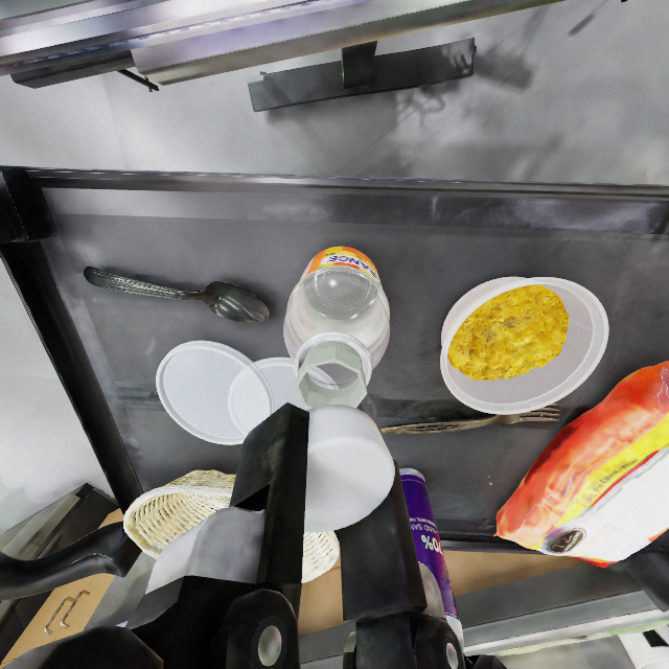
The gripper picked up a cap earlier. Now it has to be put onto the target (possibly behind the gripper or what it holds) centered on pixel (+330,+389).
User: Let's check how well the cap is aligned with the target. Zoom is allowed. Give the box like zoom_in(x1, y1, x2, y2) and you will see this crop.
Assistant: zoom_in(230, 310, 440, 520)
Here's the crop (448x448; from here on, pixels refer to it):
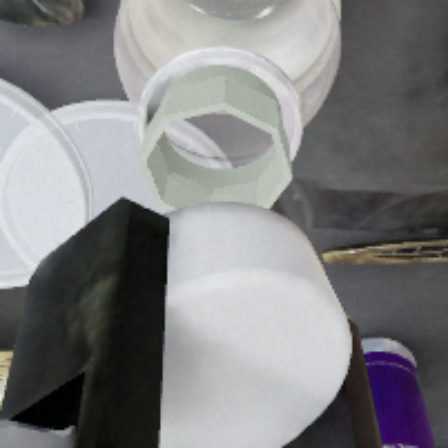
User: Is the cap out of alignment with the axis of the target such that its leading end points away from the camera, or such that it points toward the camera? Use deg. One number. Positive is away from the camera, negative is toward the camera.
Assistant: 4
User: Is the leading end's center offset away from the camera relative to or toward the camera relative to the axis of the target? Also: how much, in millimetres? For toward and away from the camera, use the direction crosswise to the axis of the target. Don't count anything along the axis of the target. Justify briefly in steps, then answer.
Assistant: Leading end at (203, 301), target at (214, 169)
Gap along the axis ≈ 32.1 mm
Pushed straight on, it lands at (215, 162)
Its miss has a component of 7.4 px toward the camera
Scale that way ≈ 4.33 px/mm
Offset = 7.4 / 4.33 = 1.7 mm
Answer: Toward, 1.7 mm
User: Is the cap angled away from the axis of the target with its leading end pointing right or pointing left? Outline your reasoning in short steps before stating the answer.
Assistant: Leading end at (203, 301)
10 mm back along its center line: (219, 359)
If it were straight, that would be at (197, 364)
The difference has a component of 21.4 px right
At about 7.83 px/mm, that's 21.4 / 7.83 = 2.7 mm
Its rear end leans asin(2.7 / 10) = 16° that way, so its leading end points left
Answer: Left
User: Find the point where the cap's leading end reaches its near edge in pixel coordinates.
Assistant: (209, 199)
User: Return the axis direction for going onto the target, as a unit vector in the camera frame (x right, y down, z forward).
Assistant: [0.04, -0.46, 0.89]
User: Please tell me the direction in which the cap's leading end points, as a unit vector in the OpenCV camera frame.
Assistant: [-0.24, -0.40, 0.89]
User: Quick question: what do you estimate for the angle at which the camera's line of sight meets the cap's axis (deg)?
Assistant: 47°
